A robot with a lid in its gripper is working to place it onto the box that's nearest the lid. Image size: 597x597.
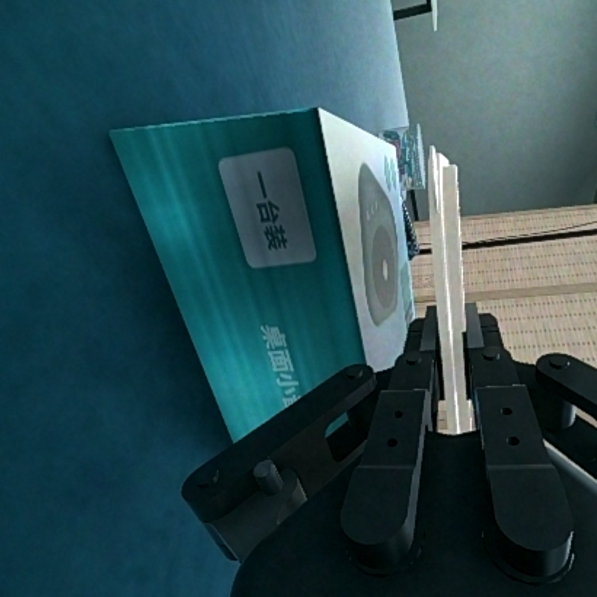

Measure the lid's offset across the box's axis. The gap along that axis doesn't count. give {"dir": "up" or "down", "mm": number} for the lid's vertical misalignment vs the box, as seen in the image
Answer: {"dir": "down", "mm": 3}
